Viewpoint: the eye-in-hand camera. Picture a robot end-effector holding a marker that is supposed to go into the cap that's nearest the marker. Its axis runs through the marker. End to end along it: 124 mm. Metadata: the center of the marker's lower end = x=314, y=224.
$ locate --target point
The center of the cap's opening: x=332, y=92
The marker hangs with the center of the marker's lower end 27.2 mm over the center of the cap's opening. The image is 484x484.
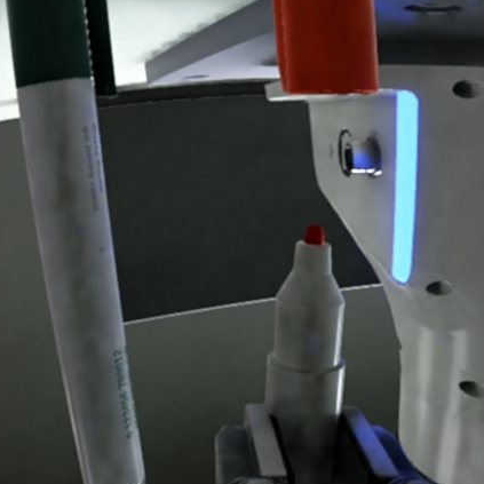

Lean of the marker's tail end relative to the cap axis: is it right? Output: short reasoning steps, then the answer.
Leading end at x=314, y=224
50 mm back along its center line: x=300, y=437
If it were straight, that would be at x=322, y=439
The difference has a component of 21.7 px left
At about 4.25 px/mm, that's 21.7 / 4.25 = 5.1 mm
Its tail end leans asin(5.1 / 50) = 6° that way, so its leading end points right
=> no
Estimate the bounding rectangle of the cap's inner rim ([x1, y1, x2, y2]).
[292, 90, 372, 94]
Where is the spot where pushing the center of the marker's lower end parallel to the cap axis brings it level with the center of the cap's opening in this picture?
x=306, y=94
